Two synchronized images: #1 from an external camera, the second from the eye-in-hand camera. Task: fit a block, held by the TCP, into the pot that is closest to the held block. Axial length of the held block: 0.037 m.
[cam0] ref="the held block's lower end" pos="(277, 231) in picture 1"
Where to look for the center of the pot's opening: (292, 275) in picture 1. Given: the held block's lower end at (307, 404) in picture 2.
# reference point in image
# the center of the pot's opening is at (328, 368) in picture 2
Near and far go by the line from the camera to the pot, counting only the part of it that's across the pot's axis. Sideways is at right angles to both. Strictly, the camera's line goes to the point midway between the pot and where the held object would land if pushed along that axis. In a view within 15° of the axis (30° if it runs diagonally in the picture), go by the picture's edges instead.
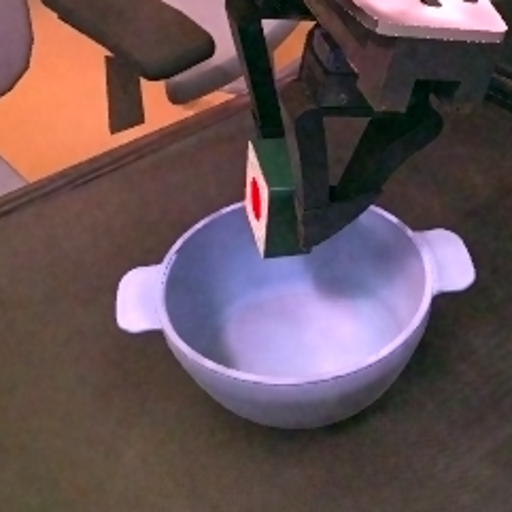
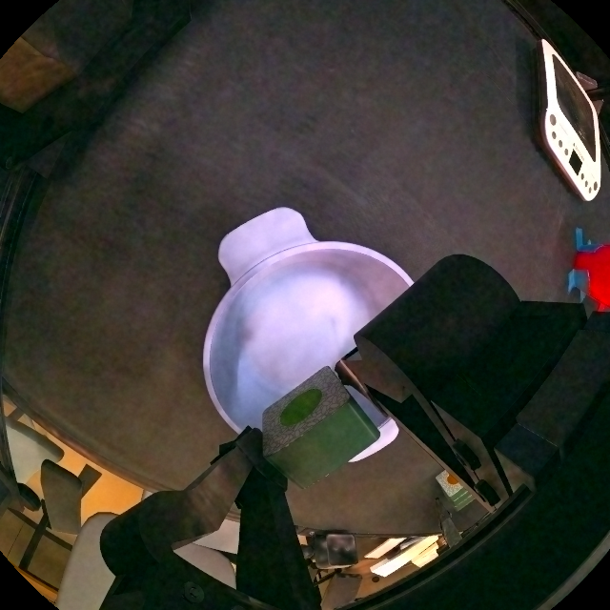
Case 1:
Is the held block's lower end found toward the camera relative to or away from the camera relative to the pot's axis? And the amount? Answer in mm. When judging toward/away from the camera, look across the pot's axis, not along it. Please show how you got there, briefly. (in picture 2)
Picture 2: leading end at (307, 404), pot at (328, 368)
Picture 1: leading end at (277, 231), pot at (292, 275)
Let g be the gap along the axis, d the offset away from picture 2's camera, and s the offset to the right in picture 2
s ≈ -15.6 mm
In picture 2 it looks 10.2 mm out along the axis: 0.52 g + 0.85 d + 0.1 s = 10.2
In picture 1 it looks 20.0 mm out along the axis: 0.74 g + 0.04 d - 0.67 s = 20.0
Solving: g = 12.6 mm, d = 6.1 mm
So: 6.1 mm away

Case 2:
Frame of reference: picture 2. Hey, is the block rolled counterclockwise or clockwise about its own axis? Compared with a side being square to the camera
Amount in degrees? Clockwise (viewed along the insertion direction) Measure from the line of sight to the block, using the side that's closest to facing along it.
19° counterclockwise

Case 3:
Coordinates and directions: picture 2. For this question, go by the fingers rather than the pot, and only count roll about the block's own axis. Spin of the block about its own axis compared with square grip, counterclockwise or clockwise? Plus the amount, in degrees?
3° clockwise

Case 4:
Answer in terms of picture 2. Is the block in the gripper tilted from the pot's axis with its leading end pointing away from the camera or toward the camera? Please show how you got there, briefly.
Leading end at (307, 404)
30 mm back along its center line: (320, 439)
If it were straight, that would be at (322, 448)
The difference has a component of 8.9 px toward the camera
At about 1.86 px/mm, that's 8.9 / 1.86 = 4.8 mm
Its back end leans asin(4.8 / 30) = 9° that way, so its leading end points away from the camera
So: away

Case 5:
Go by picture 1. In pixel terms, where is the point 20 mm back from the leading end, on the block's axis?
(280, 195)

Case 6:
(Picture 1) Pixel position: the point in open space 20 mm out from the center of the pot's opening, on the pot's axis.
(289, 240)

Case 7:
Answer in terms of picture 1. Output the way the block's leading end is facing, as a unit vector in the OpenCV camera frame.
[-0.10, 0.70, 0.70]

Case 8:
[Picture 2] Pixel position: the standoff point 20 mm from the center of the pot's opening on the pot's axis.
(340, 389)

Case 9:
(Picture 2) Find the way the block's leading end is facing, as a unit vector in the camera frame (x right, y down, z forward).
[-0.14, -0.09, 0.99]

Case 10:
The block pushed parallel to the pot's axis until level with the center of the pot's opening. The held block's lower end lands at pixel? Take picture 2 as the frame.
(303, 390)

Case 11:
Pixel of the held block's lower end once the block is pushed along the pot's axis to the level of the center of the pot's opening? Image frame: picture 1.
(279, 252)

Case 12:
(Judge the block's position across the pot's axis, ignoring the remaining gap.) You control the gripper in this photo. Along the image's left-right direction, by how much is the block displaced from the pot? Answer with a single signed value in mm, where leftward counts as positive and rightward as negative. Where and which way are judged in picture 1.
+4.8 mm
